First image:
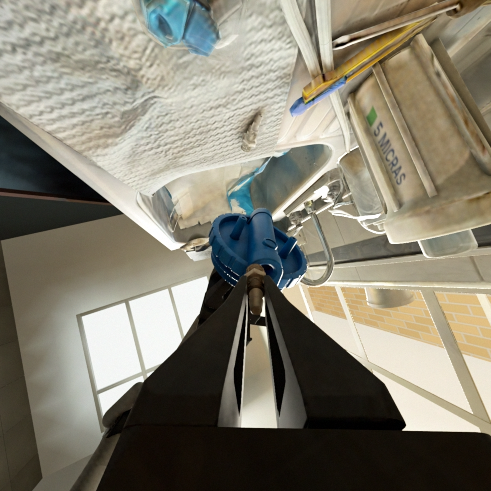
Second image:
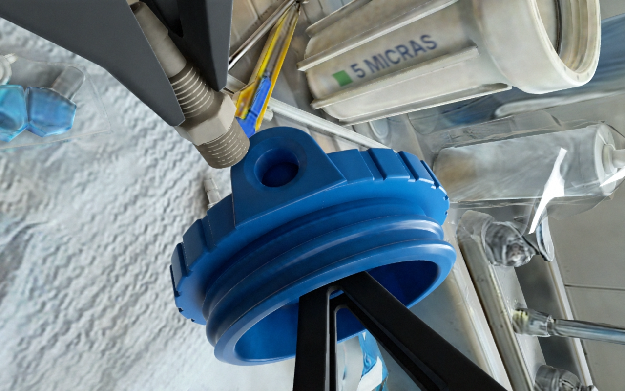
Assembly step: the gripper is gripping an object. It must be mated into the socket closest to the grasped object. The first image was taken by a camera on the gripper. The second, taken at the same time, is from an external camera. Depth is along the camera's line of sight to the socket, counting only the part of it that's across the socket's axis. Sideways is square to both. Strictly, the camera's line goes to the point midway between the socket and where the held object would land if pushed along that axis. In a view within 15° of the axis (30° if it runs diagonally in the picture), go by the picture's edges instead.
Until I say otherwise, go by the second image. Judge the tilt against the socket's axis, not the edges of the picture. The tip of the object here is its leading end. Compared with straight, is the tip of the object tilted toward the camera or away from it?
The tip is tilted 13° toward the camera.
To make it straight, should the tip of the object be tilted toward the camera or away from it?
The tip should be tilted 13° away from the camera.
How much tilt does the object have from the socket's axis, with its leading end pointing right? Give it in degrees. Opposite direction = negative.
+4
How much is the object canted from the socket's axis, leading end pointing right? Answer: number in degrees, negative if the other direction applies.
+4
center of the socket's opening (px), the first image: [265, 272]
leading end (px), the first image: [255, 271]
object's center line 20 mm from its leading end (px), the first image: [255, 285]
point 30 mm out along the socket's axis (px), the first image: [267, 302]
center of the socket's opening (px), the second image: [275, 163]
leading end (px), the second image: [228, 152]
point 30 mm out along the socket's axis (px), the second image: [244, 96]
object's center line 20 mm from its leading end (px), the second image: [192, 98]
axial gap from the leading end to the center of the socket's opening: 8 mm
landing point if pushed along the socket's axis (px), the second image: [237, 167]
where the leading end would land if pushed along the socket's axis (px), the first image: [255, 264]
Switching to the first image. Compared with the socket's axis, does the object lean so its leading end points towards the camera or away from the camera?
away
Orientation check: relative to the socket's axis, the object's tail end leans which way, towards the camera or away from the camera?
towards
